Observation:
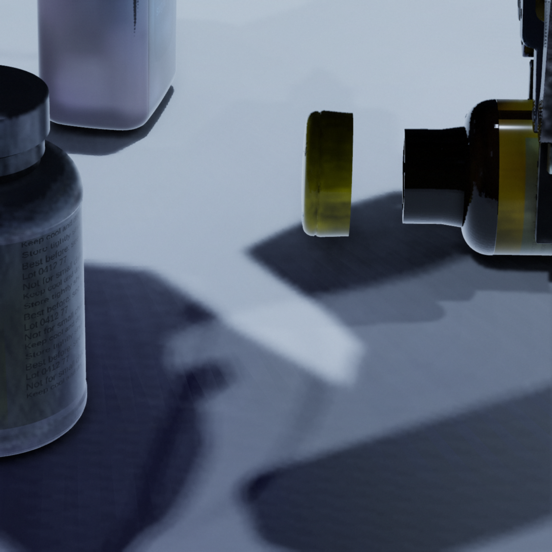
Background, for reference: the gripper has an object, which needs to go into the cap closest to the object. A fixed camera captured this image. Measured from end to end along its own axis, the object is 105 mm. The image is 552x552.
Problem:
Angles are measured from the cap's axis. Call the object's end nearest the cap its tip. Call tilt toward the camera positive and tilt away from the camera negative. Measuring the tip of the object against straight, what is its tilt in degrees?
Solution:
-2°
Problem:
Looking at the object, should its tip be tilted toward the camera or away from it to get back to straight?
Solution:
toward
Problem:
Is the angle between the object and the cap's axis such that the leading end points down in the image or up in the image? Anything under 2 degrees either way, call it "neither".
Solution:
neither
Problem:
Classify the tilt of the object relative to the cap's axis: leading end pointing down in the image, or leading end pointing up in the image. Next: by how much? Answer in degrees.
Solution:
Down, 1 degree
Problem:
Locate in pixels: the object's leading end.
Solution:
(403, 175)
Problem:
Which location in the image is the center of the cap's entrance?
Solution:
(350, 174)
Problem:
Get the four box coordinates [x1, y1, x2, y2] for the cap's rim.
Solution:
[347, 116, 352, 231]
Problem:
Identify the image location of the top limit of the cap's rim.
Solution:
(352, 116)
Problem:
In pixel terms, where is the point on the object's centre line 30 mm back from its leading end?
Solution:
(497, 177)
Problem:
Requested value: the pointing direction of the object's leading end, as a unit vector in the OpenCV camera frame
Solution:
[-1.00, -0.02, 0.04]
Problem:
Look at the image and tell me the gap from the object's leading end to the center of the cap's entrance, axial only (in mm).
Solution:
17.1 mm
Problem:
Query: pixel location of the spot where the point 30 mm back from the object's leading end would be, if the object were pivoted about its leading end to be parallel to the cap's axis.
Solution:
(497, 178)
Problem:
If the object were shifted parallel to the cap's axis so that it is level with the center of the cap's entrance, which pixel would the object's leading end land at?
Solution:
(350, 174)
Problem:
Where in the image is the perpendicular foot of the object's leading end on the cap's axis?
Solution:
(403, 176)
